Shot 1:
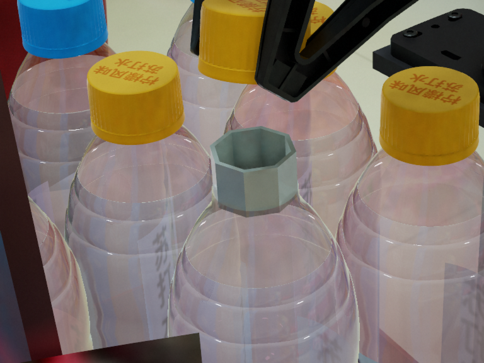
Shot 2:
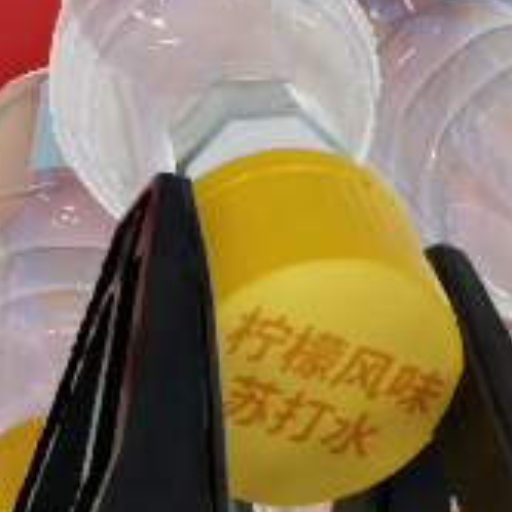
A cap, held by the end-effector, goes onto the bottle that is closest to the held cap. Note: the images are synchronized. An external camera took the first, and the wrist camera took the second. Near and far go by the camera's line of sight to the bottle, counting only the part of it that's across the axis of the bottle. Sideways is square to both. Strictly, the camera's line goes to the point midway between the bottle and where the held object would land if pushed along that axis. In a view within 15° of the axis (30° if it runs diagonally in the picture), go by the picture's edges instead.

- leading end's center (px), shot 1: [253, 69]
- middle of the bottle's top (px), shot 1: [252, 148]
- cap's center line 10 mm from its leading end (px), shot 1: [255, 34]
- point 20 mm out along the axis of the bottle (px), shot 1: [249, 88]
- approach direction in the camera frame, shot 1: [0.06, 0.83, 0.55]
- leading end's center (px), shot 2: [274, 270]
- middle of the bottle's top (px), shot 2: [266, 195]
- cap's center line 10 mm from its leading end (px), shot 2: [296, 330]
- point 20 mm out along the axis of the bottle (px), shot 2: [292, 254]
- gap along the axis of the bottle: 28.0 mm
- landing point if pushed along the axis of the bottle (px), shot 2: [241, 185]
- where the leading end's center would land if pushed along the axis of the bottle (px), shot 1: [258, 154]

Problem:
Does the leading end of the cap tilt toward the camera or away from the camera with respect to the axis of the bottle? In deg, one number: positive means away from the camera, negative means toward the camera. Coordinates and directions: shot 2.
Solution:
-14.0

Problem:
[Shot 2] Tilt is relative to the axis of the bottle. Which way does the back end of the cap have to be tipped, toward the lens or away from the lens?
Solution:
Toward the lens

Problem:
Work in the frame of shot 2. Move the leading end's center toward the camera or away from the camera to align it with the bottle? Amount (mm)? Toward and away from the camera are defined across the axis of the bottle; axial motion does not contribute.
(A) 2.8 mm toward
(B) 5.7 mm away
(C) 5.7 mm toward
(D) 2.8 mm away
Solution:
D

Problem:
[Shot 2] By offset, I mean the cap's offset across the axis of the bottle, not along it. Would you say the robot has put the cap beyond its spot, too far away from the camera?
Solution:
No

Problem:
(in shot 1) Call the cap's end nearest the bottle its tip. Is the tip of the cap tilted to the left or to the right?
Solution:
The tip is tilted to the left.

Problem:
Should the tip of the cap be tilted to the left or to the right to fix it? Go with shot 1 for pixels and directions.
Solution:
The tip should be tilted to the right.
